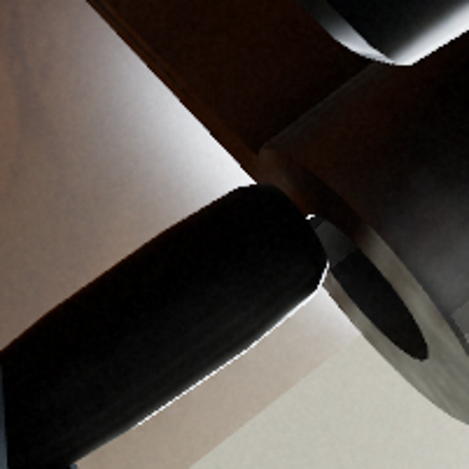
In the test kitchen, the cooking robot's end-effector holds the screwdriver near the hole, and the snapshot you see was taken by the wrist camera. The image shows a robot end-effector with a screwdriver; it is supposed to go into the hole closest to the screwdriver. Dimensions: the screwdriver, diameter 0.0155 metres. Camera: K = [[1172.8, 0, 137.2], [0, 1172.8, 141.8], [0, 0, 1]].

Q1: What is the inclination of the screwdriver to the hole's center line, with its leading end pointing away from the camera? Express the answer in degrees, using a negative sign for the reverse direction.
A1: 2
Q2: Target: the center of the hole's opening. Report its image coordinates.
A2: (365, 287)
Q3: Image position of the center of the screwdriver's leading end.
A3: (304, 220)
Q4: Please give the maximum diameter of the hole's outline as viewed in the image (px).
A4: 186 px
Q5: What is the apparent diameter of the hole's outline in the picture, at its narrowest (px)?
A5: 40 px
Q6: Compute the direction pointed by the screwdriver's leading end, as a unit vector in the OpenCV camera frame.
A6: [0.82, -0.54, 0.16]
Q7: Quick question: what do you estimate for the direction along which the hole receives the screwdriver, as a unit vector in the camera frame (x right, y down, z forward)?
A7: [0.79, -0.59, 0.15]
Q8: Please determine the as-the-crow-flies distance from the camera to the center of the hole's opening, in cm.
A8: 13.3 cm
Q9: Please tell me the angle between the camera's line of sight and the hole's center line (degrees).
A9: 77 deg
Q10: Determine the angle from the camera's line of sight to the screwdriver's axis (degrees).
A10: 76 deg
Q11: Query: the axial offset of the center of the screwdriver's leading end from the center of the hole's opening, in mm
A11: 1.2 mm
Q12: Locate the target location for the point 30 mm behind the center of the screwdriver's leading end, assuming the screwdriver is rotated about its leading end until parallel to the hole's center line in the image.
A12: (86, 389)
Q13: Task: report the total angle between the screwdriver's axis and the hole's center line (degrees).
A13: 3 deg
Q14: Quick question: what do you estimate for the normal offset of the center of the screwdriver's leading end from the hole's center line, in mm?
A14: 10.1 mm
